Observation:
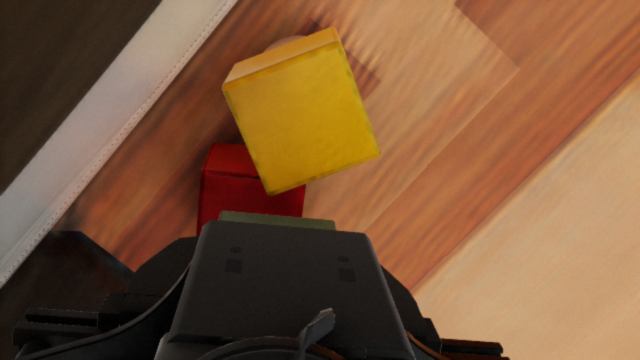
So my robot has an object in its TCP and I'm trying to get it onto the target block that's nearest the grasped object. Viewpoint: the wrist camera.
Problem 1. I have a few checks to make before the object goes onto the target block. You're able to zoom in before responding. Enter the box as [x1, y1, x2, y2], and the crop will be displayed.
[90, 40, 410, 360]
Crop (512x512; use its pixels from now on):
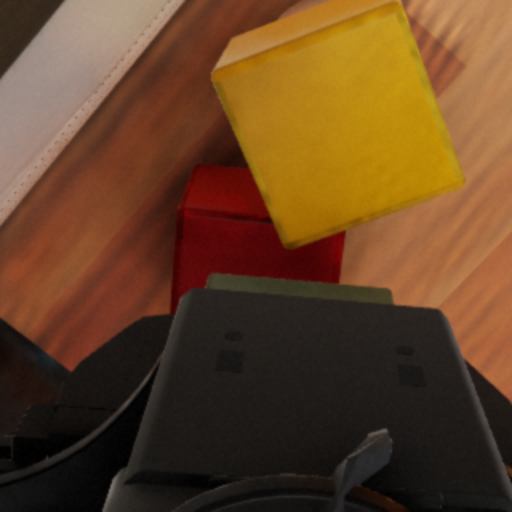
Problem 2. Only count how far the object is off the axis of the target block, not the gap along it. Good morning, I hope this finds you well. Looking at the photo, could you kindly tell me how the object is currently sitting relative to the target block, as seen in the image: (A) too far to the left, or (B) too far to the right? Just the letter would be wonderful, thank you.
B
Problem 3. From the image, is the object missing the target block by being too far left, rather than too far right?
No
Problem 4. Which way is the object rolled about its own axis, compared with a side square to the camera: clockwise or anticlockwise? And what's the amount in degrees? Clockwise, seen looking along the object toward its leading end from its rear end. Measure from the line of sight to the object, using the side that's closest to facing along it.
Clockwise, 3°
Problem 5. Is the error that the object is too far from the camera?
Yes
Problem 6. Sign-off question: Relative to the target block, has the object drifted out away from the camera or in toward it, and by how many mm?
Out away from the camera, 1.9 mm
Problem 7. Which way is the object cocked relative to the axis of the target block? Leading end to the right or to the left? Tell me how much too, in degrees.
0°
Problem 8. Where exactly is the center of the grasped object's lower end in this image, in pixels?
(293, 362)
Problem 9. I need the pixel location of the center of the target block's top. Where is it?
(254, 293)
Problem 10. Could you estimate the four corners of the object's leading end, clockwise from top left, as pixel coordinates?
(208, 271), (393, 287), (372, 447), (196, 434)
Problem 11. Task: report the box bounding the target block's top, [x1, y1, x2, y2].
[165, 207, 347, 374]
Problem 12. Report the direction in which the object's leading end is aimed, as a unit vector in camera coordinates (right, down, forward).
[-0.04, -0.33, 0.94]
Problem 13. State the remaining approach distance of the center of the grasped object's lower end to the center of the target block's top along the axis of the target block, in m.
0.0223 m
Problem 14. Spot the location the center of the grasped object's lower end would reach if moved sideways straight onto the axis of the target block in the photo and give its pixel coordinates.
(246, 347)
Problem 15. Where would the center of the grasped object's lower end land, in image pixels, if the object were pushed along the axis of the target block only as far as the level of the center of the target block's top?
(296, 307)
